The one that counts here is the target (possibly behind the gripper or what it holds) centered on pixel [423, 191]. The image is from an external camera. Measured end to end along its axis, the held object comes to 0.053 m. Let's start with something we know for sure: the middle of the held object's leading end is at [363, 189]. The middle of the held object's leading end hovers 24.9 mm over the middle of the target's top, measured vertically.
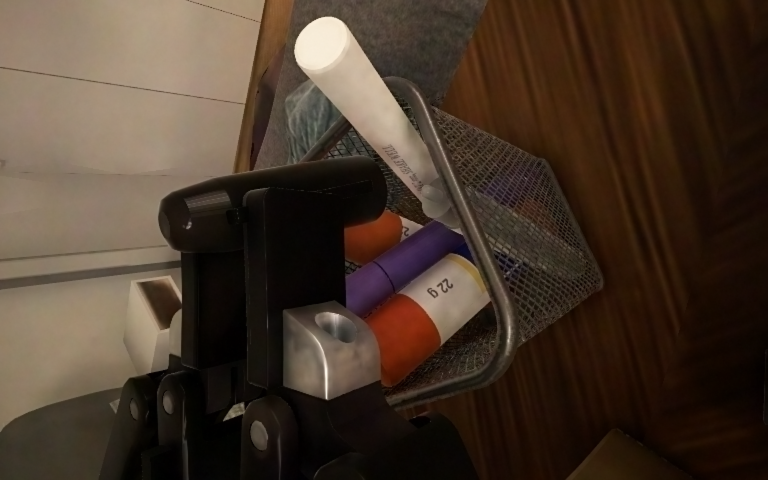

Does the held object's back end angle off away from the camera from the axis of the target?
No
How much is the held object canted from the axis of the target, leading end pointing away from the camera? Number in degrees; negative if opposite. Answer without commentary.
+4
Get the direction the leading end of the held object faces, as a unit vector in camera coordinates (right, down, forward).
[0.68, -0.21, 0.70]
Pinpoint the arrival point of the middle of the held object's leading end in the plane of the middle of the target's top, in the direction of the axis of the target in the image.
[424, 191]
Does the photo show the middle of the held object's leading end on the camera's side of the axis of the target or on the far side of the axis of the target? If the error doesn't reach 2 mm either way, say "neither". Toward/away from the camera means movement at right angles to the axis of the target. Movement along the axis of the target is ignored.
neither
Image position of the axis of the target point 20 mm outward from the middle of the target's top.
[375, 190]
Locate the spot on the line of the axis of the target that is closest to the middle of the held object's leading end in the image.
[362, 190]
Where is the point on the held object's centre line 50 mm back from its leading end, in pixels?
[177, 223]
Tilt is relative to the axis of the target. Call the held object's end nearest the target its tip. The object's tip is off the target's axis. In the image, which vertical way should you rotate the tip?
Down
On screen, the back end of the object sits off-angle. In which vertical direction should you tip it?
Up
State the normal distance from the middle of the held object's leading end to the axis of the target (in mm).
0.2 mm
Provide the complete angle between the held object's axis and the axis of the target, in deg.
9°
